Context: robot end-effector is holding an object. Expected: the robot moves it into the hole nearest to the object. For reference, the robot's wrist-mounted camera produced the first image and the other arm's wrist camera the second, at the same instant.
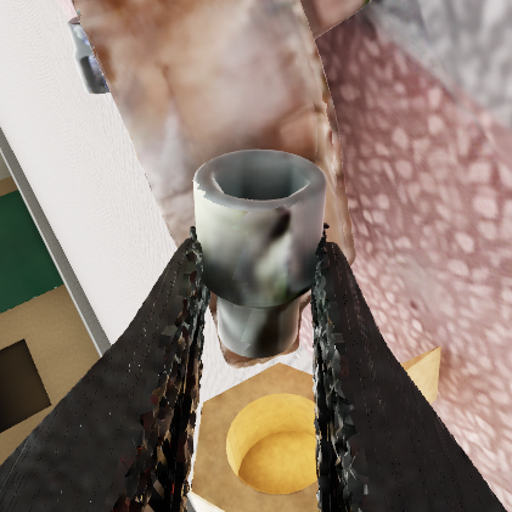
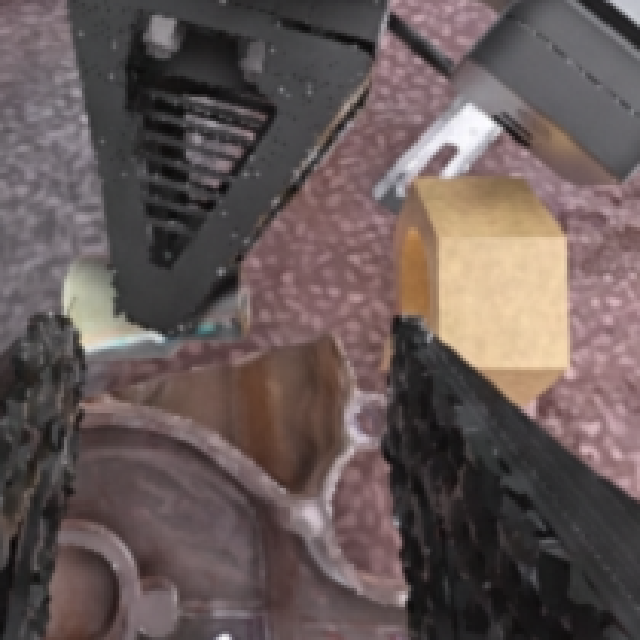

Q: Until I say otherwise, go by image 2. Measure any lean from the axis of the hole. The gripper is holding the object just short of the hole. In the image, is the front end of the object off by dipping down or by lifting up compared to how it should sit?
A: up
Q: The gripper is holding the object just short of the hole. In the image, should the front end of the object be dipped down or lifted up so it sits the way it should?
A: down
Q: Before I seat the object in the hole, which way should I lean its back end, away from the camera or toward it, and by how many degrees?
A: Toward the camera, by 9 degrees.
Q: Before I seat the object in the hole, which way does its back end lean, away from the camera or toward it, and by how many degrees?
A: Away from the camera, by 9 degrees.
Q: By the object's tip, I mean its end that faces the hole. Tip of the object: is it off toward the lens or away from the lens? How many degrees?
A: Toward the lens, 9°
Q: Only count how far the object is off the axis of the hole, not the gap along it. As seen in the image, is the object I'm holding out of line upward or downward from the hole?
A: downward
